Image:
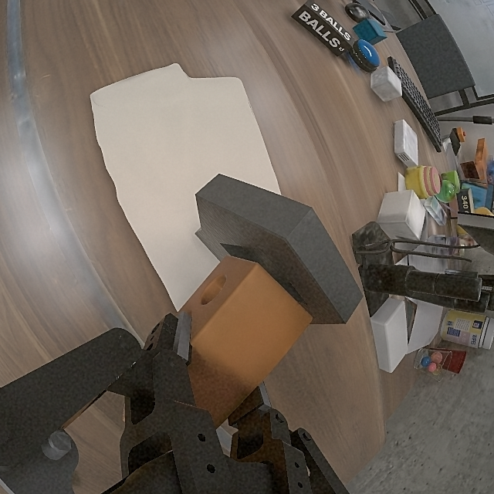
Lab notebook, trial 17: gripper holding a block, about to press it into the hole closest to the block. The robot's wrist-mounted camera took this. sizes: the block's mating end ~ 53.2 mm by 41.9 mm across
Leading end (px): [265, 282]
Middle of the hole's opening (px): [259, 271]
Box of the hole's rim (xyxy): [219, 243, 307, 305]
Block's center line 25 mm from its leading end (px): [235, 317]
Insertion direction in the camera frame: [0.65, -0.70, 0.29]
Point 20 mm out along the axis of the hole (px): [237, 296]
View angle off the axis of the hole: 75 degrees
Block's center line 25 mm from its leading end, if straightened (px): [235, 317]
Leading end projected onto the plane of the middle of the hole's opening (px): [272, 275]
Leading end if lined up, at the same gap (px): [253, 278]

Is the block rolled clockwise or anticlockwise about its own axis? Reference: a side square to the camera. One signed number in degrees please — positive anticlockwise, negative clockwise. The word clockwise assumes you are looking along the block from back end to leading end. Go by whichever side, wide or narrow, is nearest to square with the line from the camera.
-25

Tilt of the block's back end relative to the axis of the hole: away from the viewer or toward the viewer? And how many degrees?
5 degrees away

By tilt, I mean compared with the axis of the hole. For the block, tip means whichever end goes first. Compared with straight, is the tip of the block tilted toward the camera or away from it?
The tip is tilted 5° toward the camera.

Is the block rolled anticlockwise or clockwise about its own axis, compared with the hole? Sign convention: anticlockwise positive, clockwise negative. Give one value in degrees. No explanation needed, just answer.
7

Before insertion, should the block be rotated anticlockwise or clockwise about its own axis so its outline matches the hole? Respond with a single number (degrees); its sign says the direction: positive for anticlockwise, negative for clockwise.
-7

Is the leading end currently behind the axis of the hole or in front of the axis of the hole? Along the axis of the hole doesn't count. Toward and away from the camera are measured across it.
In front
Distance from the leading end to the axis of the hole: 13.2 mm
